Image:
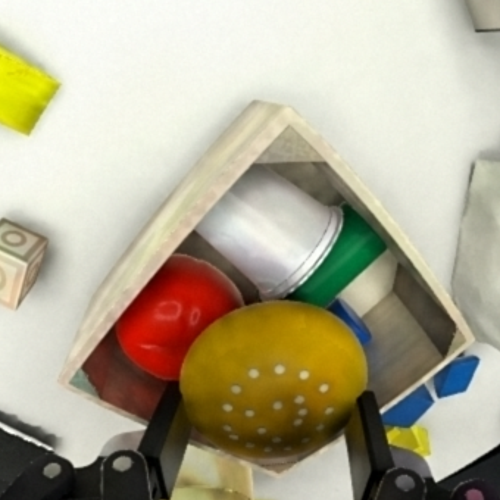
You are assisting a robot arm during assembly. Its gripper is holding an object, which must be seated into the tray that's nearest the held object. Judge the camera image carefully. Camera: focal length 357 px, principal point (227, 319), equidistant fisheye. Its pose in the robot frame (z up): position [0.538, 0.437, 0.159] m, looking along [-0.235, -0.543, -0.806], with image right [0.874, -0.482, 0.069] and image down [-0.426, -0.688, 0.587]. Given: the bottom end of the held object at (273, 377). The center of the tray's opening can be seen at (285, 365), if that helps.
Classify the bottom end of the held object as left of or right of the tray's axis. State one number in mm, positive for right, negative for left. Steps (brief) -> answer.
Leading end at (273, 377), tray at (285, 365)
Gap along the axis ≈ 7.4 mm
Pushed straight in, it lands at (269, 363)
Its miss has a component of 14.3 px left
Scale that way ≈ 2.64 px/mm
Offset = 14.3 / 2.64 = 5.4 mm
Final answer: -5.4
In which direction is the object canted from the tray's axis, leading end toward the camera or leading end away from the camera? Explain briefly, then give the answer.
Leading end at (273, 377)
20 mm back along its center line: (280, 418)
If it were straight, that would be at (282, 420)
The difference has a component of 2.3 px toward the camera
At about 1.83 px/mm, that's 2.3 / 1.83 = 1.3 mm
Its tail end leans asin(1.3 / 20) = 4° that way, so its leading end points away from the camera
Final answer: away
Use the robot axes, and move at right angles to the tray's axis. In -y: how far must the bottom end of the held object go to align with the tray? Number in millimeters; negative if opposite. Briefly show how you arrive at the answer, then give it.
Move right ≈ 5.4 mm, along [0.97, -0.23, 0.00]
Move away from the camera ≈ 3.3 mm, along [-0.23, -0.97, 0.00]
y: 5.4 × -0.23 + 3.3 × -0.97 = -4.4 mm
Final answer: 4.4
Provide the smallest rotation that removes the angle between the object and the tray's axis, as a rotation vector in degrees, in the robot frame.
[4, 0, 0]
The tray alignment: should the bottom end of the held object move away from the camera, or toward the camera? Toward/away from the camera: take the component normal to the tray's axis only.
away
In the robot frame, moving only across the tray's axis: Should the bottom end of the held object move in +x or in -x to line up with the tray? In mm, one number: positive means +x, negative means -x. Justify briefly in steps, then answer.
Move right ≈ 5.4 mm, along [0.97, -0.23, 0.00]
Move away from the camera ≈ 3.3 mm, along [-0.23, -0.97, 0.00]
x: 5.4 × 0.97 + 3.3 × -0.23 = 4.5 mm
Final answer: 4.5
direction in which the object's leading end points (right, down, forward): [-0.03, -0.54, 0.84]
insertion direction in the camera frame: [-0.07, -0.59, 0.81]
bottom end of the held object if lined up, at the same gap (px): (288, 379)
